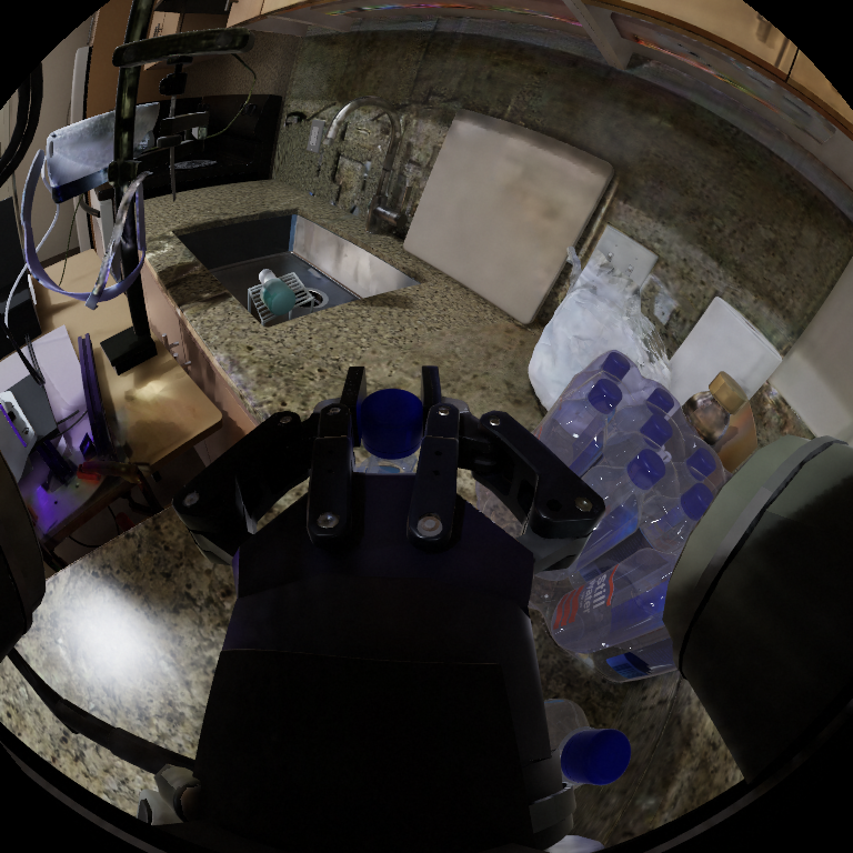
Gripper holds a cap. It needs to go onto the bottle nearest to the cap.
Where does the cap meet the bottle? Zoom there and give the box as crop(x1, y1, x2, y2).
crop(340, 370, 470, 500)
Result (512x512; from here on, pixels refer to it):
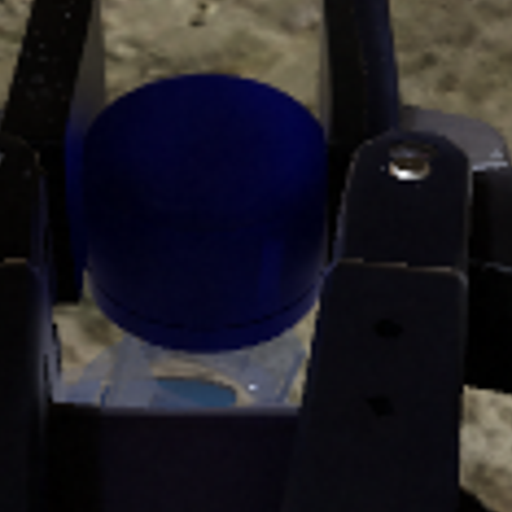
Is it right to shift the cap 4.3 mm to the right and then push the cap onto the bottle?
Not yet. Swing the cap's back end 14° to the right and 4° nearer to the camera, pivoting on its bottom. Then make that move, and guide it straight on.
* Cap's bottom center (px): (206, 268)
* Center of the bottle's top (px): (216, 344)
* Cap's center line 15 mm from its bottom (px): (205, 172)
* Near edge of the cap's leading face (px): (173, 352)
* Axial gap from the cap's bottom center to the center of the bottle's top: 12.2 mm
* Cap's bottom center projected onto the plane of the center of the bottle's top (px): (186, 328)
